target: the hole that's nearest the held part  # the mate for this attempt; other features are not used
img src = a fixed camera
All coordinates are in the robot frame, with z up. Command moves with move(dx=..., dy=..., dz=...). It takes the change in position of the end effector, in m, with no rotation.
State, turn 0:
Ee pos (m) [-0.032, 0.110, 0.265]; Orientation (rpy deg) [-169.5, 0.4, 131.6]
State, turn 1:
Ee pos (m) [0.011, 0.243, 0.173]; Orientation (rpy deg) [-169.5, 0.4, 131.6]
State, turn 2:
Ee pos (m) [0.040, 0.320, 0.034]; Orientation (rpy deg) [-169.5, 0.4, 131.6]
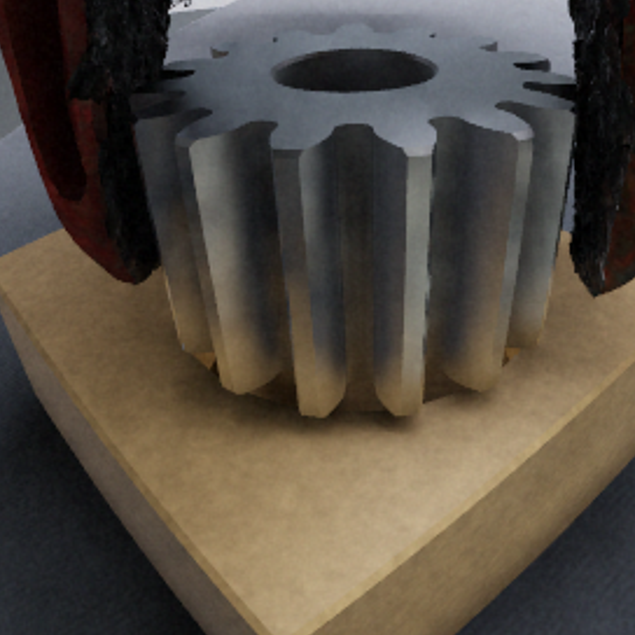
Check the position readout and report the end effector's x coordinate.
0.040 m
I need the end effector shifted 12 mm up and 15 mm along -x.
move(dx=-0.015, dy=0.000, dz=0.012)
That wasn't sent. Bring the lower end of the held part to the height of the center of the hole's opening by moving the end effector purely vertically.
move(dx=0.000, dy=0.000, dz=-0.002)
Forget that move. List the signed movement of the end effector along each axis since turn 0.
[0.072, 0.210, -0.231]
